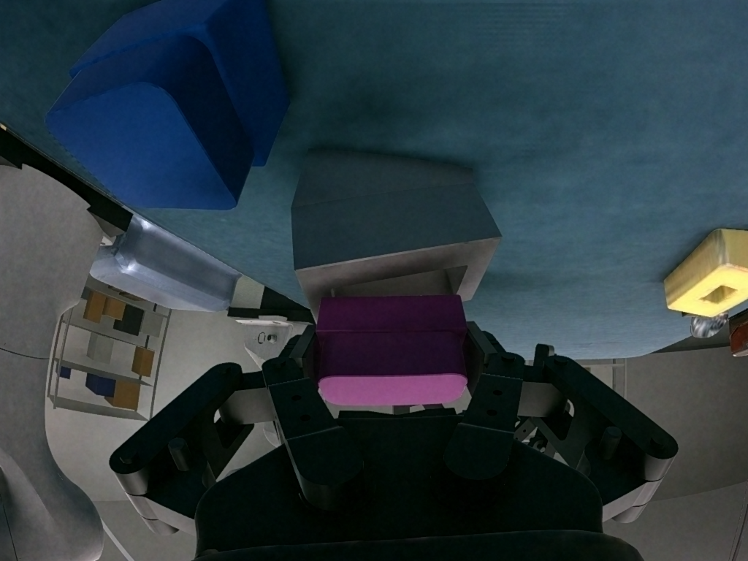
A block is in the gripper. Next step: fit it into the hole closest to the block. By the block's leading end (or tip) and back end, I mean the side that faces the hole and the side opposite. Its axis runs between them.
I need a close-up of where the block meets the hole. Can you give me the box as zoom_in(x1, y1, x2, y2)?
zoom_in(270, 170, 570, 470)
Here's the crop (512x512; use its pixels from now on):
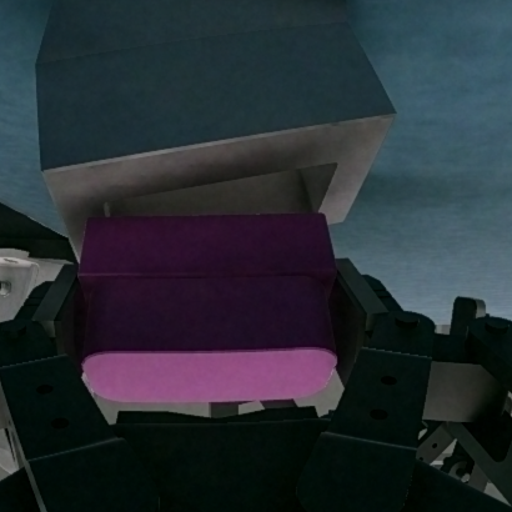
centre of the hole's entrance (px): [221, 211]
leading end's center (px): [206, 252]
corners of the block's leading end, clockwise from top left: [85, 215], [326, 211], [309, 281], [101, 285]
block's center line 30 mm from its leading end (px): [208, 347]
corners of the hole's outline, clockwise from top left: [102, 202], [339, 161], [315, 218], [115, 255]
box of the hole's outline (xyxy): [102, 161, 339, 255]
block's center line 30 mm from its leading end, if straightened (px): [230, 355]
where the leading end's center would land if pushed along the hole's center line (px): [198, 219]
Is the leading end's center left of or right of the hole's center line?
left
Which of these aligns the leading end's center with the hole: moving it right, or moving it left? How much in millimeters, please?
right, 6.9 mm
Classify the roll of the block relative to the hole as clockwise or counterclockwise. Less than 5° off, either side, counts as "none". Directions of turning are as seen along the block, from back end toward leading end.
none
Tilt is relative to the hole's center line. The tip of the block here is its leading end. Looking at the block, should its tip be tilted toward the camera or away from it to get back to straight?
toward
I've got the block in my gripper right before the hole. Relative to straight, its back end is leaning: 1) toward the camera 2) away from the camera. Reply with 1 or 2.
1
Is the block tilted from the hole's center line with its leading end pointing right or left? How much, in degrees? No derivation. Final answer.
right, 9°
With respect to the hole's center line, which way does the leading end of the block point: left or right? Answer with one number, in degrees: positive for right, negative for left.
+9
